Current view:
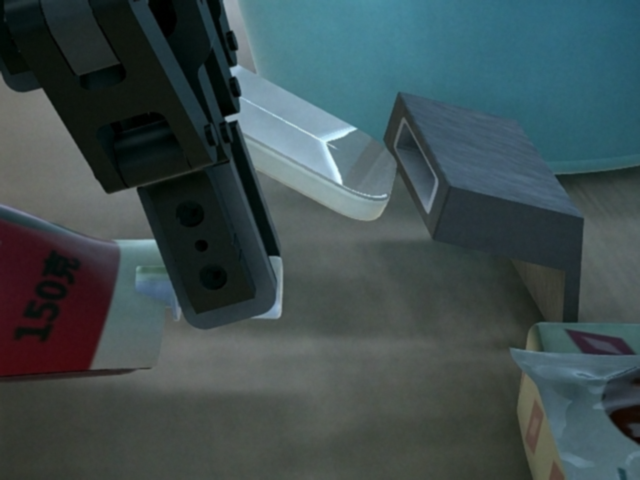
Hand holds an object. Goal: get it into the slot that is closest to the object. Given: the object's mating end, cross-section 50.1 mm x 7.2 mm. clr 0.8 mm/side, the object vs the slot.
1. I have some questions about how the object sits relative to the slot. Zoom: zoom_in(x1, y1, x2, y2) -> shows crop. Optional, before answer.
zoom_in(160, 30, 470, 340)
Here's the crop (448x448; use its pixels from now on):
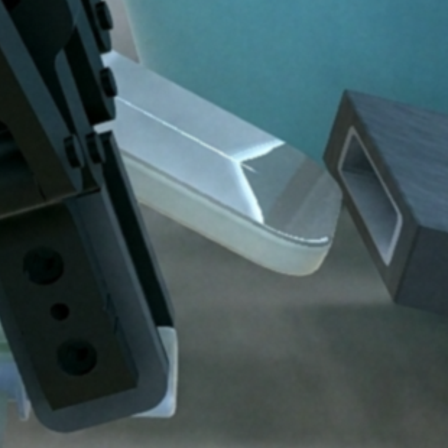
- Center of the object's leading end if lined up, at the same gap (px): (332, 183)
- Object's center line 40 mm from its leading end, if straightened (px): (131, 184)

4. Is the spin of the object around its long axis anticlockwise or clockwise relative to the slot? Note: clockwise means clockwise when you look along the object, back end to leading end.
Clockwise

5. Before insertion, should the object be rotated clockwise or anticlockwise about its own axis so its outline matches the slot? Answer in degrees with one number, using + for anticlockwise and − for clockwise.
5
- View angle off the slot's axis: 75 degrees
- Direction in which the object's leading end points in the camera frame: [0.88, 0.47, 0.08]

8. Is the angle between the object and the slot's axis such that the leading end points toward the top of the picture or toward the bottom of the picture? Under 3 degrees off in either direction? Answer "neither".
Down

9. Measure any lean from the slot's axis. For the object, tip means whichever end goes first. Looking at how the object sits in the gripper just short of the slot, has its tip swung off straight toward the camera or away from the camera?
Its tip has swung 9° toward the camera.

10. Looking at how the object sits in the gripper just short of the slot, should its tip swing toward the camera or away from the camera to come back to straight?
Its tip should swing 9° away from the camera.

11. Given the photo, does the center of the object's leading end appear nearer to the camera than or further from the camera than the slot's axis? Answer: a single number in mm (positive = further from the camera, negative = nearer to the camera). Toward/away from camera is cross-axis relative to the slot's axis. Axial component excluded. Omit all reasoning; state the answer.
-9

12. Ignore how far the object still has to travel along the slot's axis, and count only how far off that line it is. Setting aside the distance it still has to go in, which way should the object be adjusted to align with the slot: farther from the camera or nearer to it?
Farther
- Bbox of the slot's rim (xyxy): [340, 130, 399, 259]
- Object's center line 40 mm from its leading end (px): (147, 133)
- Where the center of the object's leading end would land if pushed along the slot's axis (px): (368, 241)
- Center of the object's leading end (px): (331, 232)
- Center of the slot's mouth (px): (368, 192)
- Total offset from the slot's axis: 12 mm
